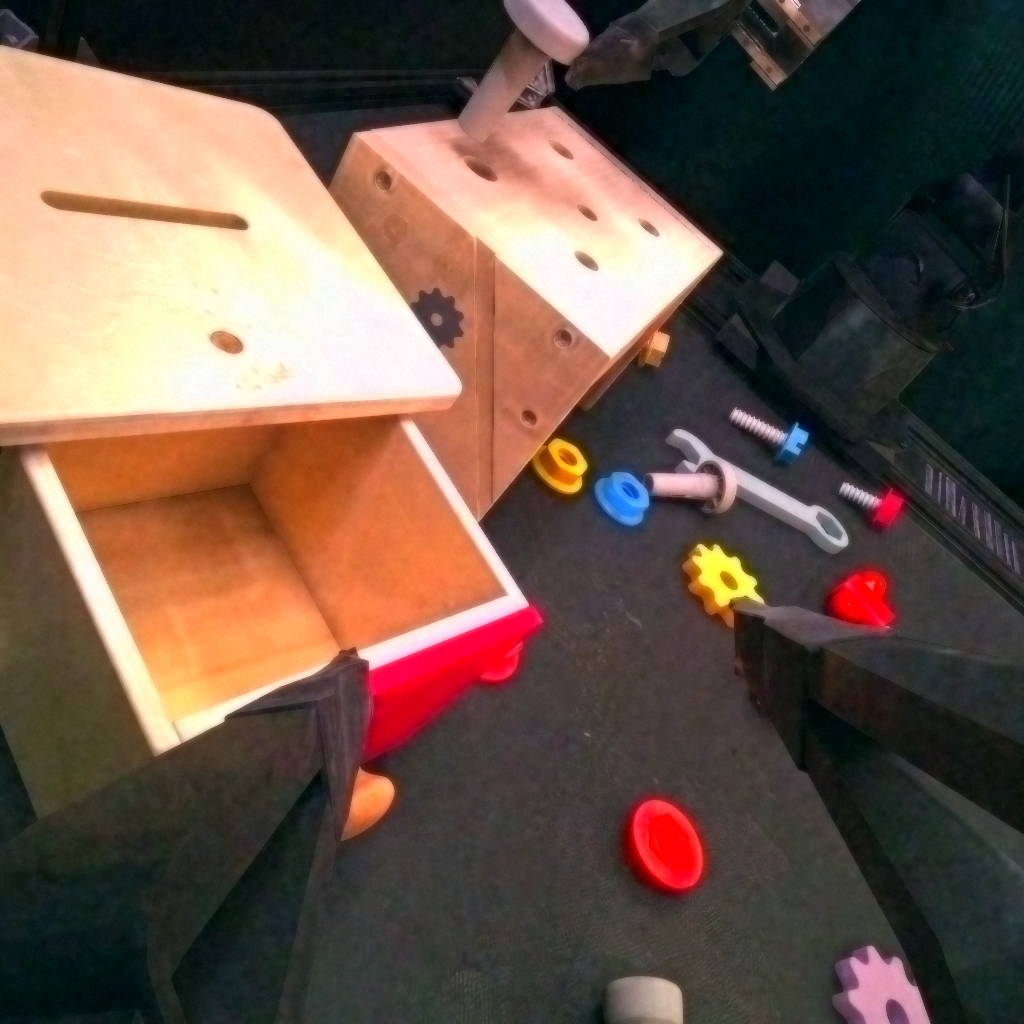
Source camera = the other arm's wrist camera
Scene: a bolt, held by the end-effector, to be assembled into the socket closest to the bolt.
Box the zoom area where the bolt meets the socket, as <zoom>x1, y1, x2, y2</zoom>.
<zoom>310, 0, 580, 270</zoom>
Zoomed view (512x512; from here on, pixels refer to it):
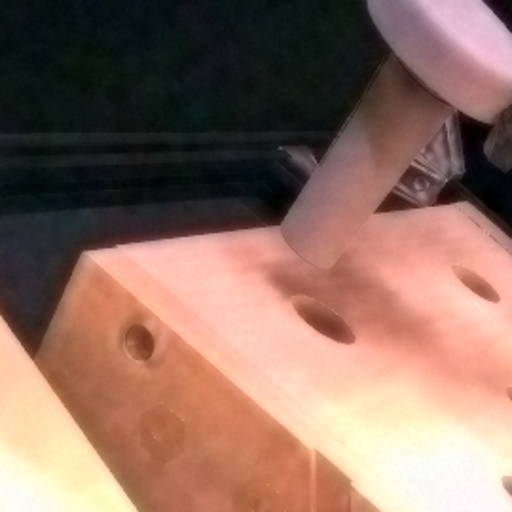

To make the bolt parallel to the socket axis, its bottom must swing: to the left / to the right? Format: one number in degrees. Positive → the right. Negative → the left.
5

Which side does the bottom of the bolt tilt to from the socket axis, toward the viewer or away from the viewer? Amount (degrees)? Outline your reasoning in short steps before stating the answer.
If it were straight, the bolt would be seen about 72° from end-on
It's seen about 68° from end-on
Its rear end leans 72 - 68 = 4° toward the viewer, so its bottom points away from the viewer
=> 4° away

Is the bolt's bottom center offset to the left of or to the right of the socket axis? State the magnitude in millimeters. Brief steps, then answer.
Bottom at [306, 246], socket at [323, 319]
Gap along the axis ≈ 11.0 mm
Pushed straight in, it lands at [281, 290]
Its miss has a component of 51.5 px to the left
Scale that way ≈ 4.7 px/mm
Offset = 51.5 / 4.7 = 11.0 mm
=> 11.0 mm left
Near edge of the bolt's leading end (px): [298, 257]
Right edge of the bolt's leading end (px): [331, 267]
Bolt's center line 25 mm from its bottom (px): [374, 148]
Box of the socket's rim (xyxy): [291, 295, 355, 344]
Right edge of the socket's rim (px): [355, 341]
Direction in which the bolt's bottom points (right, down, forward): [-0.59, 0.51, 0.63]
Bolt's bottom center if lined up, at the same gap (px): [349, 276]
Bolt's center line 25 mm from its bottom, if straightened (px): [366, 138]
